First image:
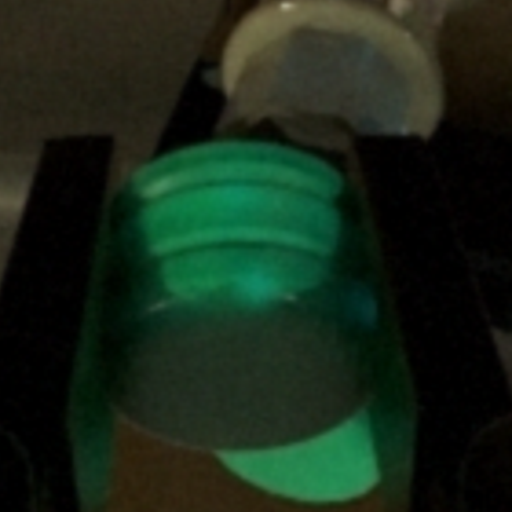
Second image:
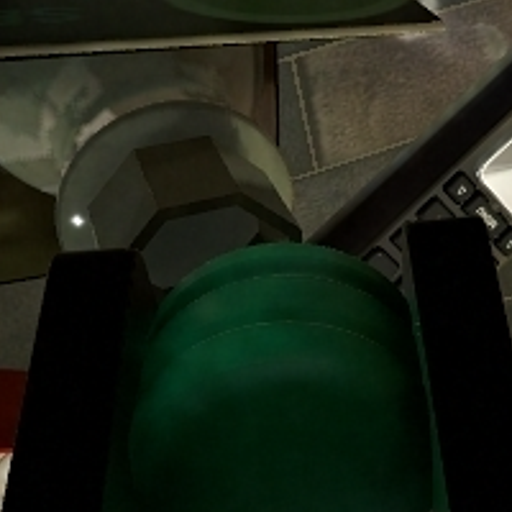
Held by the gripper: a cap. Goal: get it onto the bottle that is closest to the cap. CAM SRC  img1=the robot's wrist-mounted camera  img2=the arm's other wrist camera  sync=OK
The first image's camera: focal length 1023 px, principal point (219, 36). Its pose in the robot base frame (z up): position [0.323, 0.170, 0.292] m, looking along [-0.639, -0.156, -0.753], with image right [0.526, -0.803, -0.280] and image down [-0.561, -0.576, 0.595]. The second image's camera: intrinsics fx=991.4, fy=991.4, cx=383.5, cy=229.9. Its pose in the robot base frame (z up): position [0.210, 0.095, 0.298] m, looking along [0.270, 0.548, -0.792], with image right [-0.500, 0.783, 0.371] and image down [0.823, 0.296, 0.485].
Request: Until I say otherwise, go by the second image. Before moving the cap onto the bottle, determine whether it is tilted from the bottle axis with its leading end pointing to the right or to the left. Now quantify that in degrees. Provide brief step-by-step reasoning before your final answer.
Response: Leading end at (285, 357)
10 mm back along its center line: (287, 429)
If it were straight, that would be at (319, 425)
The difference has a component of 30.7 px to the left
At about 11.86 px/mm, that's 30.7 / 11.86 = 2.6 mm
Its rear end leans asin(2.6 / 10) = 15° that way, so its leading end points to the right
Answer: 15° right
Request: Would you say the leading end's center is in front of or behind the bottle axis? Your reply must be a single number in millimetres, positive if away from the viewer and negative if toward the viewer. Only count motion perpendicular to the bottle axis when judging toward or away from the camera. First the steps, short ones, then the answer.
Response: The second image: leading end at (285, 357), bottle at (212, 285)
The first image: leading end at (235, 229), bottle at (300, 177)
Let g be the gap along the axis, d the offset away from the second image's camera, and s the offset to the right in the second image
s ≈ 3.4 mm
In the second image it looks 9.0 mm out along the axis: 0.58 g + 0.82 d - 0.02 s = 9.0
In the first image it looks 6.8 mm out along the axis: 0.73 g - 0.62 d + 0.29 s = 6.8
Solving: g = 10.8 mm, d = 3.4 mm
Answer: +3.4
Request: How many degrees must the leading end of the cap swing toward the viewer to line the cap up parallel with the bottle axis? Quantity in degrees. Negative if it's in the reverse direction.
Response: +6
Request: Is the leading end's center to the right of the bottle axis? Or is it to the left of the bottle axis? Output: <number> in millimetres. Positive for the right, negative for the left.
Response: +3.4
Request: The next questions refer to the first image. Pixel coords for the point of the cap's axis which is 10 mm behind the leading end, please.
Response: (236, 315)
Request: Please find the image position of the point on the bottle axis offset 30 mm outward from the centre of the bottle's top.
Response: (222, 424)
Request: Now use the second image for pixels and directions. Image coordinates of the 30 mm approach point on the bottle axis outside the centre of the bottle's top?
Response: (304, 493)
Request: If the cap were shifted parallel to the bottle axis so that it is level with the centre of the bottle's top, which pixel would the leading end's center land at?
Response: (254, 294)
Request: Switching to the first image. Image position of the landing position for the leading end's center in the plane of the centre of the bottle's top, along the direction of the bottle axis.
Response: (263, 153)
